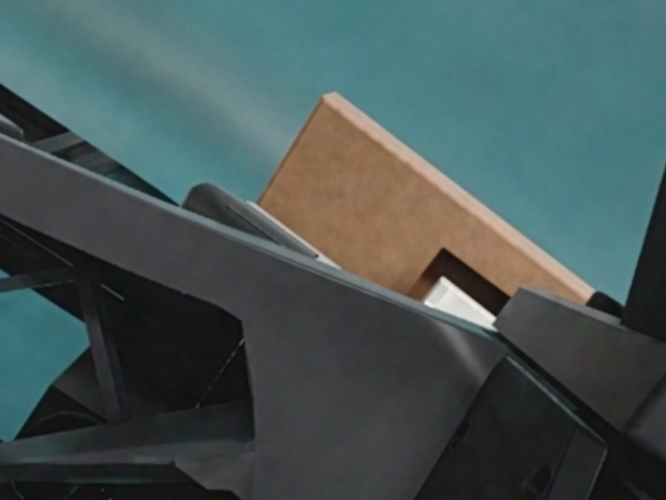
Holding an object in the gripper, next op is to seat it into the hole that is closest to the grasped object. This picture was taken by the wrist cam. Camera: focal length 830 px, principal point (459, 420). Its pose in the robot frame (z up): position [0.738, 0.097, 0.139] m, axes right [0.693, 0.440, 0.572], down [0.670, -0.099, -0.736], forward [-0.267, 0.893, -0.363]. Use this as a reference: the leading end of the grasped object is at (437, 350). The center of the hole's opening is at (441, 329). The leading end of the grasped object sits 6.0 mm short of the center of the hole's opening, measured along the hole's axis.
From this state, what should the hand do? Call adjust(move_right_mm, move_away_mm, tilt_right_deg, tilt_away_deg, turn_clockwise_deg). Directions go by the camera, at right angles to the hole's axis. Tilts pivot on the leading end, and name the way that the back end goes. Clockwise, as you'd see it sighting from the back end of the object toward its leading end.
adjust(0.0, -3.0, -1, 1, -2)
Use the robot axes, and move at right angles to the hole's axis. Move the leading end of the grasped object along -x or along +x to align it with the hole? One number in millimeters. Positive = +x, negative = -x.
-1.1
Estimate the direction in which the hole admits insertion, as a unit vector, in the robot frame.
[-0.49, 0.87, 0.00]
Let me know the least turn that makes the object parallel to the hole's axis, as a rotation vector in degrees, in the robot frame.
[1, 1, 0]
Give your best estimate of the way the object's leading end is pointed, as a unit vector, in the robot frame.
[-0.49, 0.87, -0.02]
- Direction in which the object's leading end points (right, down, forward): [0.03, -0.40, 0.92]
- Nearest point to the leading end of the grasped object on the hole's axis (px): (439, 338)
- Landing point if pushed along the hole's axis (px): (438, 341)
